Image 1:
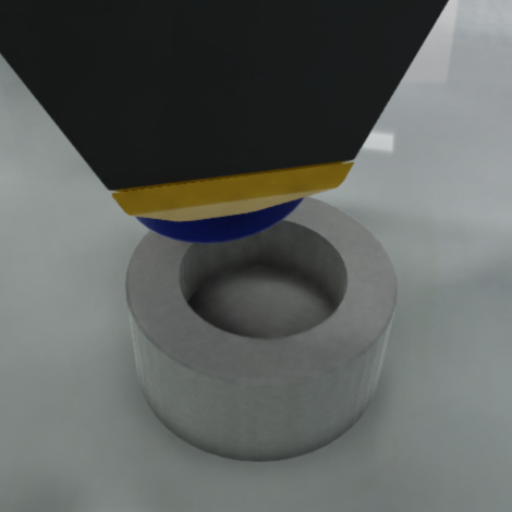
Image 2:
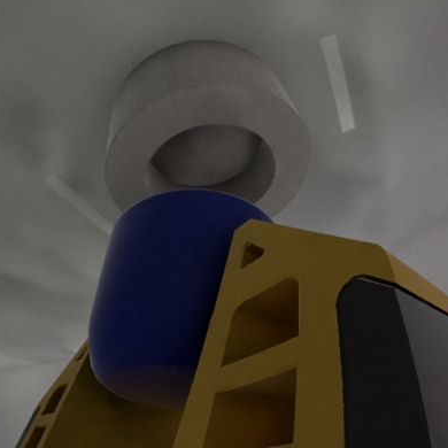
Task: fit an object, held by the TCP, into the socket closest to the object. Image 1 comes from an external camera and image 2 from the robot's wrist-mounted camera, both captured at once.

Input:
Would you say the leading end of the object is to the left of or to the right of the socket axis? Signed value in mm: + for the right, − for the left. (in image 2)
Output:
-7.8
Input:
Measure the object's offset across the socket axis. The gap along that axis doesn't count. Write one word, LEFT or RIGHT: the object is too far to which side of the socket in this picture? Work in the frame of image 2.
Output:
LEFT
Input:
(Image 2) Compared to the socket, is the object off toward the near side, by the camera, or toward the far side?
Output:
Toward the near side, 8.1 mm.
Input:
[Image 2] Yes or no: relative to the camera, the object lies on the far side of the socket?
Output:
No
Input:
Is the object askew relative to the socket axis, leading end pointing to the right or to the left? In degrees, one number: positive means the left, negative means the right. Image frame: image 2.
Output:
-7
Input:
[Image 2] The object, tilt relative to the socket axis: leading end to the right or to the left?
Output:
right
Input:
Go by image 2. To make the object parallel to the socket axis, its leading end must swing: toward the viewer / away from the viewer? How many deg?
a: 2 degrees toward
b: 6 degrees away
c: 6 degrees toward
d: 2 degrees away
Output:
c
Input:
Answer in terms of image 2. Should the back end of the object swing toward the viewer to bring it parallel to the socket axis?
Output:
no
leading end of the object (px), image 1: (220, 179)
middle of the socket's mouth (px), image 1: (264, 273)
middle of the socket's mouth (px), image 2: (211, 178)
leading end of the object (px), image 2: (196, 248)
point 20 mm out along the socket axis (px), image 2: (220, 224)
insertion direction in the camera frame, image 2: [-0.13, -0.67, 0.73]
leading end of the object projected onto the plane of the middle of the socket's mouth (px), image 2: (185, 164)
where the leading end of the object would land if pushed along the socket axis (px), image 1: (221, 279)
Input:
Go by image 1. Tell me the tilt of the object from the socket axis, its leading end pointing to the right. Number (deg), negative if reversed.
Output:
8
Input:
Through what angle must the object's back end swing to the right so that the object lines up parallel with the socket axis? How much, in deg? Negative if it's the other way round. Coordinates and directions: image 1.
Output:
8
